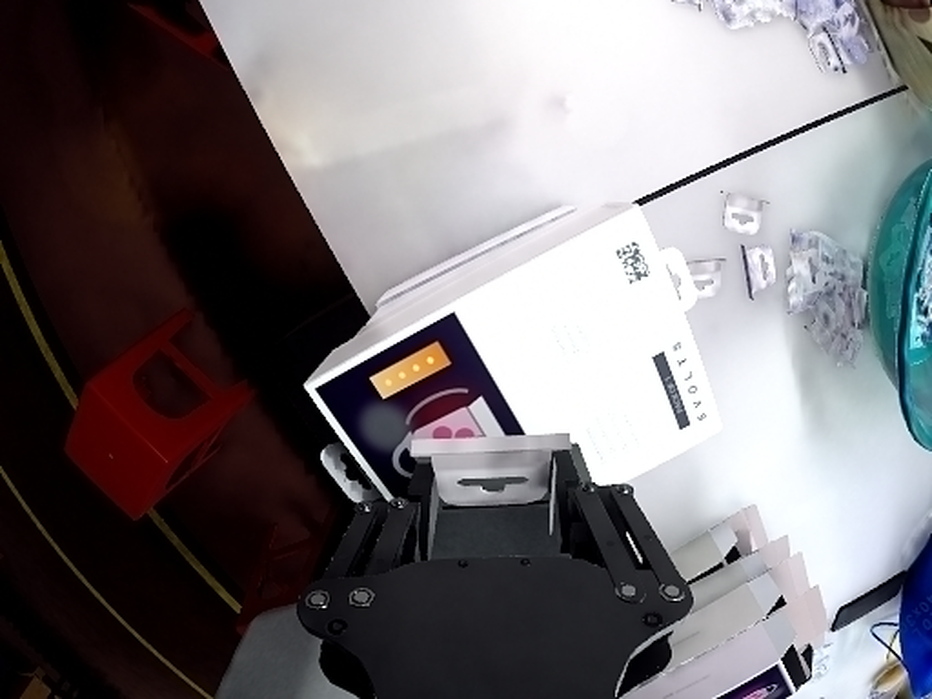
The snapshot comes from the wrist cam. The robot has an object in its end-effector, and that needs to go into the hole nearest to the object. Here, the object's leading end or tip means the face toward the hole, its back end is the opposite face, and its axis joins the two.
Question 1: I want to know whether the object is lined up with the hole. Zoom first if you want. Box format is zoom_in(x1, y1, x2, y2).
zoom_in(360, 340, 580, 560)
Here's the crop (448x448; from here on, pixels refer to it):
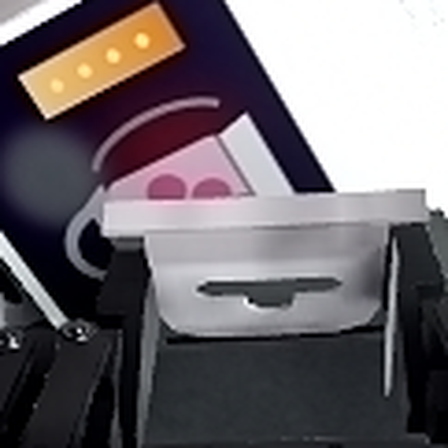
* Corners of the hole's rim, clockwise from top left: (165, 338), (384, 324), (385, 330), (164, 344)
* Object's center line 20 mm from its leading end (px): (268, 263)
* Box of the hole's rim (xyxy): [164, 324, 385, 344]
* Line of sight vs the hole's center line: 52 deg
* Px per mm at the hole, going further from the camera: 3.3
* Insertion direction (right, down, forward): [0.07, 0.94, 0.32]
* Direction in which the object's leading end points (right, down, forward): [0.07, 0.81, 0.58]
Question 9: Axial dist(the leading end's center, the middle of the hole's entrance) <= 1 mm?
Yes
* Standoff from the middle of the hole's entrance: 1 mm
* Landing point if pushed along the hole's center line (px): (271, 334)
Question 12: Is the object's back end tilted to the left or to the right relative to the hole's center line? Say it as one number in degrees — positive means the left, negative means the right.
-1
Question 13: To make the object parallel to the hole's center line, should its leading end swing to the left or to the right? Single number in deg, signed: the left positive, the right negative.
-1
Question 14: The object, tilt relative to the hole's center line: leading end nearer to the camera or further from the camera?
Further
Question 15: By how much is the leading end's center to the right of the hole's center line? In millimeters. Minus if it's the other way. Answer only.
-1
